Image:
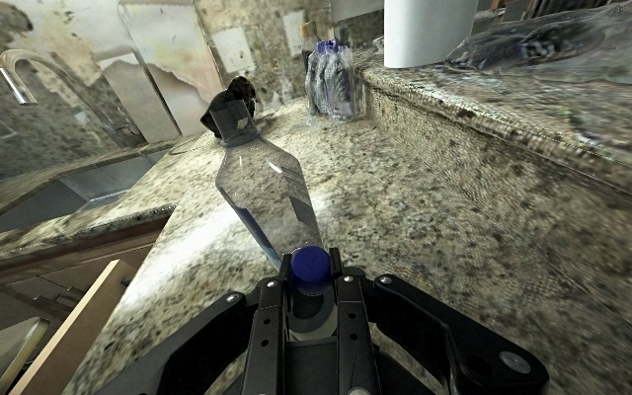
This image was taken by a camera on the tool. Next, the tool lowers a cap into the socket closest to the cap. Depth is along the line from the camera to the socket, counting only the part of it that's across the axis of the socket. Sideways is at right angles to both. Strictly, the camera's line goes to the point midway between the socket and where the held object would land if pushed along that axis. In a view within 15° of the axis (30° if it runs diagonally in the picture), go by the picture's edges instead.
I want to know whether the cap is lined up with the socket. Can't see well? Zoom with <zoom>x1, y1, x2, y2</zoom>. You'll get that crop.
<zoom>270, 230, 410, 370</zoom>
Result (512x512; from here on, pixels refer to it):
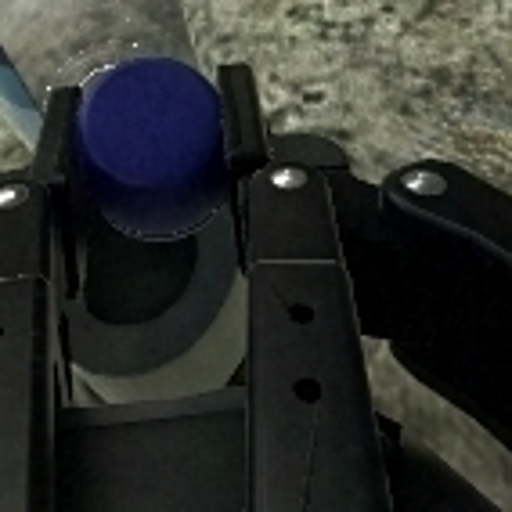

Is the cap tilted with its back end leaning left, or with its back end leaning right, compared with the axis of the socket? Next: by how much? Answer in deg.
7° right

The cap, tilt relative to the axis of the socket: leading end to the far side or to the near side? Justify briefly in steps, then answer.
Leading end at (160, 166)
20 mm back along its center line: (156, 121)
If it were straight, that would be at (137, 114)
The difference has a component of 14.2 px to the near side
At about 4.61 px/mm, that's 14.2 / 4.61 = 3.1 mm
Its back end leans asin(3.1 / 20) = 9° that way, so its leading end points to the far side
So: Far side

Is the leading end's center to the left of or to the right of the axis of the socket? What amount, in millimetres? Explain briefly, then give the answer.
Leading end at (160, 166), socket at (131, 250)
Gap along the axis ≈ 36.4 mm
Pushed straight in, it lands at (192, 240)
Its miss has a component of 59.4 px right
Scale that way ≈ 4.31 px/mm
Offset = 59.4 / 4.31 = 13.8 mm
So: 13.8 mm right

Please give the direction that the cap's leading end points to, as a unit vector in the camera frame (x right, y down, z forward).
[0.03, 0.71, 0.71]
